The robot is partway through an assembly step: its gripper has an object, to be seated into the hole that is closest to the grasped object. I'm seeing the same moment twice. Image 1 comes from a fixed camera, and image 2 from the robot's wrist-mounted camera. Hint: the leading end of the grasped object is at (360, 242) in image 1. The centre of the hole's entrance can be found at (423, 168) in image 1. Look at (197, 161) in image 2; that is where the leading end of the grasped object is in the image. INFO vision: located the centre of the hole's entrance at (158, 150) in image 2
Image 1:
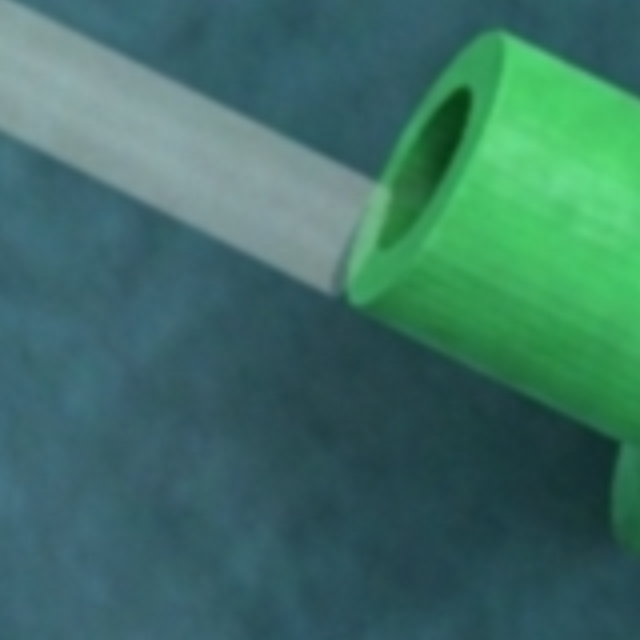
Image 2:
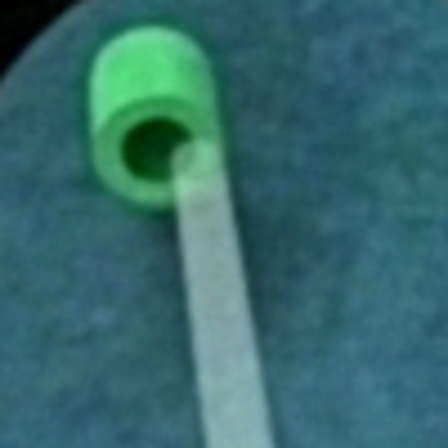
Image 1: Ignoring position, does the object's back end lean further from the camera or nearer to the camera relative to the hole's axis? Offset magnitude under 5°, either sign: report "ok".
ok
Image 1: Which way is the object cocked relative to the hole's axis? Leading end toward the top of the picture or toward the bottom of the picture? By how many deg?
0.0°
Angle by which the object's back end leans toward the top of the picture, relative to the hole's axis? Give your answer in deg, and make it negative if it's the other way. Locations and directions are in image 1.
0.0
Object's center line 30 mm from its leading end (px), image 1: (63, 93)
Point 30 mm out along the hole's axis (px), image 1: (123, 17)
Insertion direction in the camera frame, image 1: [0.89, 0.45, 0.02]
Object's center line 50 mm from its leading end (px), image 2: (219, 311)
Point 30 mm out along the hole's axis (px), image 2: (166, 232)
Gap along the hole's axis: 1.5 mm
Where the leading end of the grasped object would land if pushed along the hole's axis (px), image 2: (196, 157)
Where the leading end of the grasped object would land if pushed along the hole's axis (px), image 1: (375, 250)
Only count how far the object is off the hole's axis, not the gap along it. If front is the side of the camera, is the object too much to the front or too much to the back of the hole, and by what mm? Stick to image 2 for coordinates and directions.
Too much to the back, 3.2 mm.
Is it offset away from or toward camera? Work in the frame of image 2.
Away
